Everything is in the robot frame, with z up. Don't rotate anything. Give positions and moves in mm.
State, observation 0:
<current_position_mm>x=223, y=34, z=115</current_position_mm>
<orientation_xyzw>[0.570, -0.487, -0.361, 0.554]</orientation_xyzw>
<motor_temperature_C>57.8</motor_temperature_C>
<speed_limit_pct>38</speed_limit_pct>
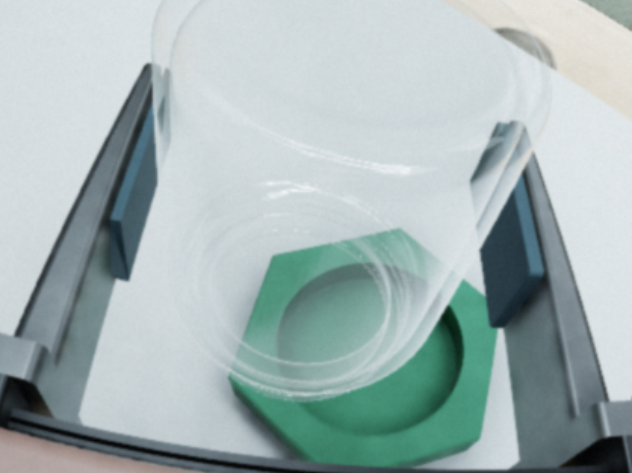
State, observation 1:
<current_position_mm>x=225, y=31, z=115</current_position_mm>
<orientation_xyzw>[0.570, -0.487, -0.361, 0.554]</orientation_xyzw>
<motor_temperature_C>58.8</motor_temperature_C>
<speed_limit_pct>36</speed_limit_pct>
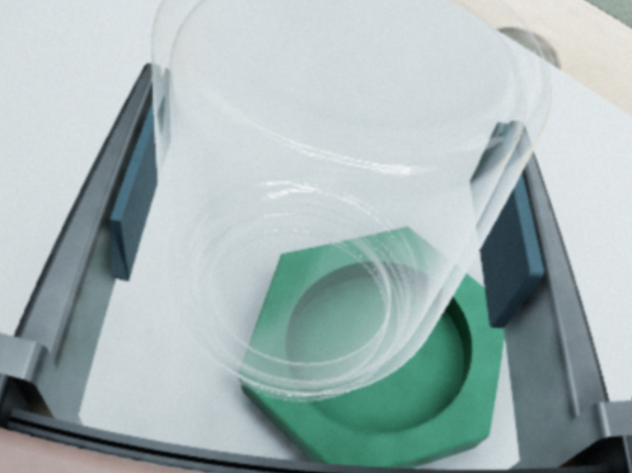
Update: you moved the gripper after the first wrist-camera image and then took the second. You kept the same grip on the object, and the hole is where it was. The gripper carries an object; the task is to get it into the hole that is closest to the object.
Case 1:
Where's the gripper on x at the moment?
225 mm
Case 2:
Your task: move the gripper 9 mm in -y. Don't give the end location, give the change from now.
x=0, y=-9, z=0
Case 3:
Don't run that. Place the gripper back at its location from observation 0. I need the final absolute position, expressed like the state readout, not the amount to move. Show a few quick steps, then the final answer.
Now at x=225, y=31, z=115
Move by x=-2, y=3, z=0
x: 225 - 2 = 223
y: 31 + 3 = 34
z: 115 + 0 = 115
=> x=223, y=34, z=115
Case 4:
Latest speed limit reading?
36%
